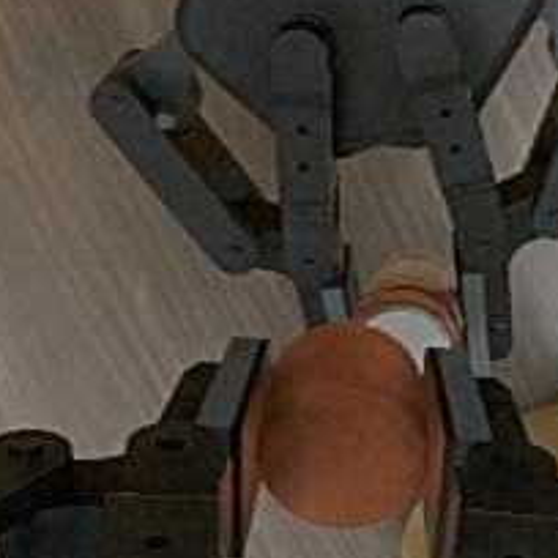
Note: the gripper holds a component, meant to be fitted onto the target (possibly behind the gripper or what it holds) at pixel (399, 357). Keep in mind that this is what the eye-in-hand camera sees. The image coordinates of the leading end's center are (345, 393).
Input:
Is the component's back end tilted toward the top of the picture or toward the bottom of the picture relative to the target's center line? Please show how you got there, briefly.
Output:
Leading end at (345, 393)
20 mm back along its center line: (343, 446)
If it were straight, that would be at (330, 426)
The difference has a component of 20.5 px toward the bottom of the picture
At about 5.98 px/mm, that's 20.5 / 5.98 = 3.4 mm
Its back end leans asin(3.4 / 20) = 10° that way, so its leading end points toward the top of the picture
Answer: down
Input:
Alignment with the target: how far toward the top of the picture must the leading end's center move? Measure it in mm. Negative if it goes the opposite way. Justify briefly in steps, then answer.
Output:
Leading end at (345, 393), target at (399, 357)
Gap along the axis ≈ 37.3 mm
Pushed straight on, it lands at (366, 347)
Its miss has a component of 9.2 px toward the top of the picture
Scale that way ≈ 4.46 px/mm
Offset = 9.2 / 4.46 = 2.1 mm
Answer: -2.1
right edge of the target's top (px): (452, 359)
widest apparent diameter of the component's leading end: 153 px
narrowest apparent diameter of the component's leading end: 137 px
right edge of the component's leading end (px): (422, 391)
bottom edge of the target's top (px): (399, 408)
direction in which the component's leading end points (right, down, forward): [0.03, -0.26, 0.97]
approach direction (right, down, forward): [0.13, -0.09, 0.99]
